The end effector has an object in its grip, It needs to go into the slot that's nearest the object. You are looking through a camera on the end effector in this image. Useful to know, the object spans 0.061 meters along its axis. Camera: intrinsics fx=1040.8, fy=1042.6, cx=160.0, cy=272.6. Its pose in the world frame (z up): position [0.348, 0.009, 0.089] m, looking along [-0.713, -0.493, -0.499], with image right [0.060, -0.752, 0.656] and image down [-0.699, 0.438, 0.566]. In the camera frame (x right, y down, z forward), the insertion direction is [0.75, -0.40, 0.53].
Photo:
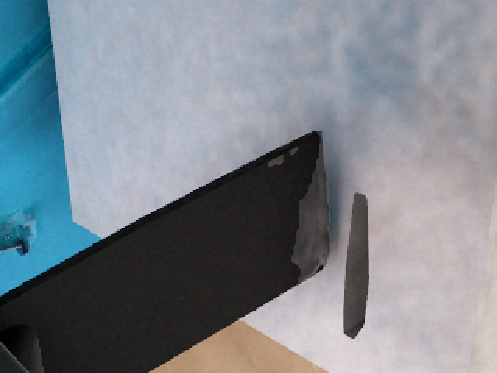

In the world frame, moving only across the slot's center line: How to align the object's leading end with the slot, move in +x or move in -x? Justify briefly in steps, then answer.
Move down in the image ≈ 6.6 mm, along [-0.53, 0.03, 0.85]
Move away from the camera ≈ 2.3 mm, along [-0.85, 0.04, -0.53]
x: 6.6 × -0.53 + 2.3 × -0.85 = -5.5 mm
Answer: -x
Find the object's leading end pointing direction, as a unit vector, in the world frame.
[-0.03, -1.00, 0.01]
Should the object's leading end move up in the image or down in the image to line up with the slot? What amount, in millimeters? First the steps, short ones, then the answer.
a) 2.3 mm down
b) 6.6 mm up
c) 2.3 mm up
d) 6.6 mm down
Leading end at (329, 200), slot at (357, 269)
Gap along the axis ≈ 0.7 mm
Pushed straight in, it lands at (334, 197)
Its miss has a component of 74.1 px up in the image
Scale that way ≈ 11.15 px/mm
Offset = 74.1 / 11.15 = 6.6 mm
Answer: d
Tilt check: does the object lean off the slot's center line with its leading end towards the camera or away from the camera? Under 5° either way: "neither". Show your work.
Leading end at (329, 200)
30 mm back along its center line: (57, 351)
If it were straight, that would be at (60, 349)
The difference has a component of 3.7 px away from the camera
At about 5.79 px/mm, that's 3.7 / 5.79 = 0.6 mm
Its back end leans asin(0.6 / 30) = 1° that way, so its leading end points towards the camera
Answer: neither
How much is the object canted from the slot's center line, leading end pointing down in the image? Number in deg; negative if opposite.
0
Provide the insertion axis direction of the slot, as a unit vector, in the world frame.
[-0.05, -1.00, 0.00]
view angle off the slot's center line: 49°
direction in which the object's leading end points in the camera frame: [0.76, -0.41, 0.51]
